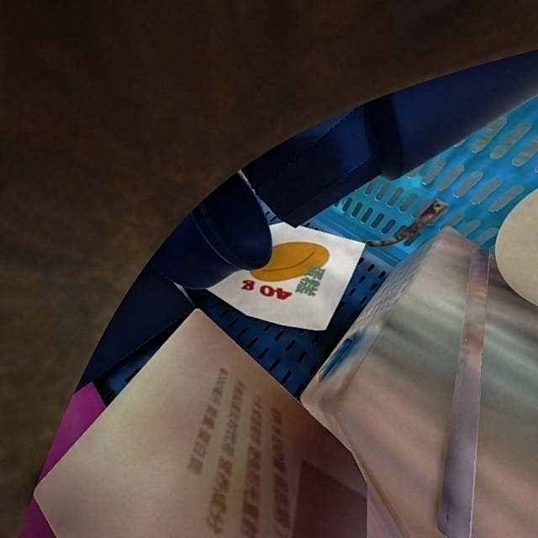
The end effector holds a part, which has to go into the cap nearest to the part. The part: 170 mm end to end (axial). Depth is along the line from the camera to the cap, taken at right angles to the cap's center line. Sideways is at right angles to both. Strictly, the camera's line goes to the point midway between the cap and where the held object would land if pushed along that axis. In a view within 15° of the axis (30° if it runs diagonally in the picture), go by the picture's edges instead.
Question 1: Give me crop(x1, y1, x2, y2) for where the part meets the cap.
crop(80, 50, 370, 340)
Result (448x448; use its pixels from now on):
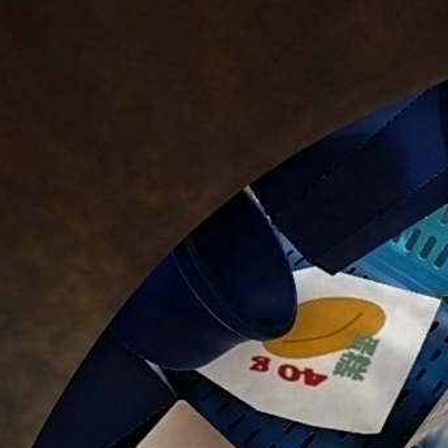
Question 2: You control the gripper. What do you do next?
Tilt the part's rear end 8.1° down in the image, pivoting on its leading end. Move the part 6.2 mm down in the image. Then push it straight in.
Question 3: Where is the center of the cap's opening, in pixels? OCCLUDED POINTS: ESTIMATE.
(250, 250)
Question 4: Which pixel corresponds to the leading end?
(288, 196)
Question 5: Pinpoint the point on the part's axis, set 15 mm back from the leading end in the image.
(345, 147)
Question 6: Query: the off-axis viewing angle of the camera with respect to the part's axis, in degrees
76.9
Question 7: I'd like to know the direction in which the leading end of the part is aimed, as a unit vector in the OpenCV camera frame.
[-0.78, 0.43, 0.46]
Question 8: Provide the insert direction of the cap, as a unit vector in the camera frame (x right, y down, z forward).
[-0.85, 0.31, 0.43]
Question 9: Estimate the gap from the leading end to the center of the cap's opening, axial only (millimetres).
15.4
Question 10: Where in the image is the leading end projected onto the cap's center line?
(301, 221)
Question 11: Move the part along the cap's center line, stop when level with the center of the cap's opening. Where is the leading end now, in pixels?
(237, 228)
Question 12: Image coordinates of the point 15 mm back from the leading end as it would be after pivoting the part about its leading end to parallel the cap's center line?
(350, 157)
